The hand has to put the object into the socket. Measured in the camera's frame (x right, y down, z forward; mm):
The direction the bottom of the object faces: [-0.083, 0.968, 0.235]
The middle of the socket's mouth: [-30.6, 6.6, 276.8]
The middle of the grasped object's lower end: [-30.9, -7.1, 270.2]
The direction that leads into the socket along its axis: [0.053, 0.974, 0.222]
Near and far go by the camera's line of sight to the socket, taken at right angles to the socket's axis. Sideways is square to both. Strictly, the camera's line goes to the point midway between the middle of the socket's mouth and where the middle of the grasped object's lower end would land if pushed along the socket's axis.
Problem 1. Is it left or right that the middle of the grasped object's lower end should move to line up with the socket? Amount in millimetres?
0.0 mm
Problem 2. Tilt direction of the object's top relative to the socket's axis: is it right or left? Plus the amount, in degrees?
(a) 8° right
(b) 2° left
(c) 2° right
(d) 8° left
a
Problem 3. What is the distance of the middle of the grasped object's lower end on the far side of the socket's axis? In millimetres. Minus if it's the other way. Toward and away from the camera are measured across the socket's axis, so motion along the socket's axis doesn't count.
-3.4
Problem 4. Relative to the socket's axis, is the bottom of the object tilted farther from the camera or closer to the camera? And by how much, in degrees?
farther, 2°
